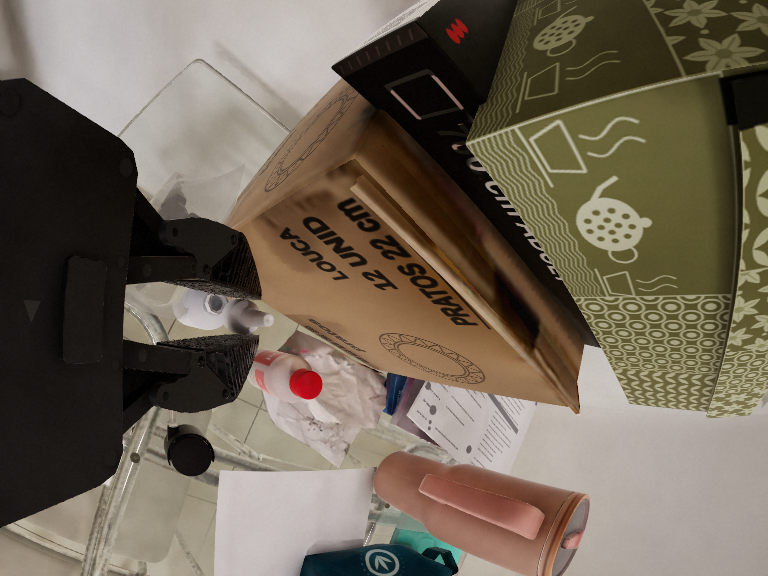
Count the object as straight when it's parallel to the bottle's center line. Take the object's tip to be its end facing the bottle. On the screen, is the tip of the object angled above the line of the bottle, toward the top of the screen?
Yes

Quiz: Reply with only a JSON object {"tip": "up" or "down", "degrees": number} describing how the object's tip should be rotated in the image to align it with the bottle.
{"tip": "down", "degrees": 2}

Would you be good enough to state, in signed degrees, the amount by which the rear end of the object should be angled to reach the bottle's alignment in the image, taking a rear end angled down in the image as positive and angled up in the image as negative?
-2°

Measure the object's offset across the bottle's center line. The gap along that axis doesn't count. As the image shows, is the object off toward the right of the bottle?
Yes

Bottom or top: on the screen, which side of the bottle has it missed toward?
bottom

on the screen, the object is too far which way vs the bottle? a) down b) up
a

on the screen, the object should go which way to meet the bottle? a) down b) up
b

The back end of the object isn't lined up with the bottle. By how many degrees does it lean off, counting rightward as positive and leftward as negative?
+5°
